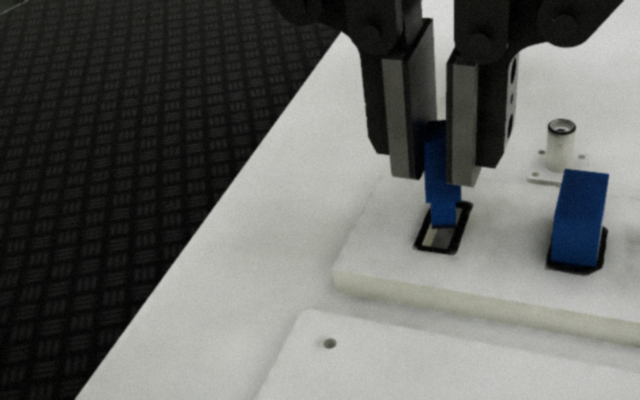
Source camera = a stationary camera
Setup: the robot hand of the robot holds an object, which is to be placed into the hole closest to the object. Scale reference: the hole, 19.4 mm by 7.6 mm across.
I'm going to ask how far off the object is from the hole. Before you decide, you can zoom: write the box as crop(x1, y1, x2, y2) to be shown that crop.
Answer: crop(350, 90, 520, 260)
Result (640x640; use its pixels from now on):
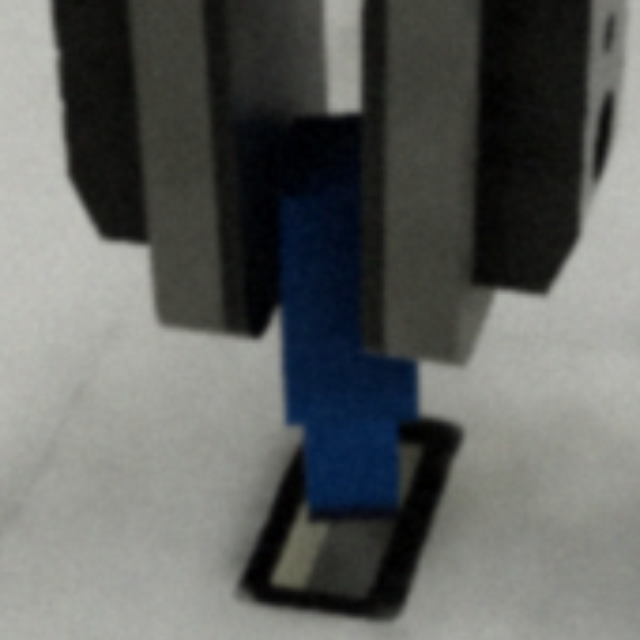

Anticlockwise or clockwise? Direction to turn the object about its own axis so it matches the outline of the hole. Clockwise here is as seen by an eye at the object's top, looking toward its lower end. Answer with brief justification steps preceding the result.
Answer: Across its lower end, its midline runs from [302, 441] to [391, 438]
Matched to the hole, that would run from [304, 433] to [390, 446]
So it's rolled about 17° anticlockwise
=> Clockwise

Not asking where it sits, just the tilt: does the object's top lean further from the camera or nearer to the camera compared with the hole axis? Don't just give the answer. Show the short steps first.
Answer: Lower end at [347, 440]
20 mm back along its center line: [342, 220]
If it were straight, that would be at [342, 216]
The difference has a component of 4.6 px nearer to the camera
At about 8.07 px/mm, that's 4.6 / 8.07 = 0.6 mm
Its top leans asin(0.6 / 20) = 2° that way, so its lower end points further from the camera
=> Nearer

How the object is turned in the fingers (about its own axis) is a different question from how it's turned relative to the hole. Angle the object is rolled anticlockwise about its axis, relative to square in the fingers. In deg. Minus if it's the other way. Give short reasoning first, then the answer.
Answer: Across its lower end, its midline runs from [302, 441] to [391, 438]
Square in the fingers, that would run from [304, 433] to [390, 446]
So it's rolled about 17° anticlockwise
=> +17

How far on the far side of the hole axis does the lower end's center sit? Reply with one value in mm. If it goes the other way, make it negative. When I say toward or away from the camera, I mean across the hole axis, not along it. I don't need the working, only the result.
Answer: +0.5

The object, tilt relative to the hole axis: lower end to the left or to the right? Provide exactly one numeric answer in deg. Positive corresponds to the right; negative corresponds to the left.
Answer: 0

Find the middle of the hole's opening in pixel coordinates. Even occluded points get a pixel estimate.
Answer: [348, 509]

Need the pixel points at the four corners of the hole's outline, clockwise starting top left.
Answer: [331, 424], [428, 438], [367, 600], [265, 583]

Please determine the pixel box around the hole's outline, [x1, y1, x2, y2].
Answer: [265, 424, 428, 600]

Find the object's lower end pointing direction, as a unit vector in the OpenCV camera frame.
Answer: [0.11, 0.77, 0.63]

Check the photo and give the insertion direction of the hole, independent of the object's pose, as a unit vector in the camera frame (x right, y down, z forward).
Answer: [0.10, 0.79, 0.60]

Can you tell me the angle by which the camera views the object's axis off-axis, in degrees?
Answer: 50°

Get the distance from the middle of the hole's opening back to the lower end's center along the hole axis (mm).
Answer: 6.2 mm

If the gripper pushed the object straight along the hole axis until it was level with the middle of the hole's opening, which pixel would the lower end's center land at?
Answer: [348, 504]
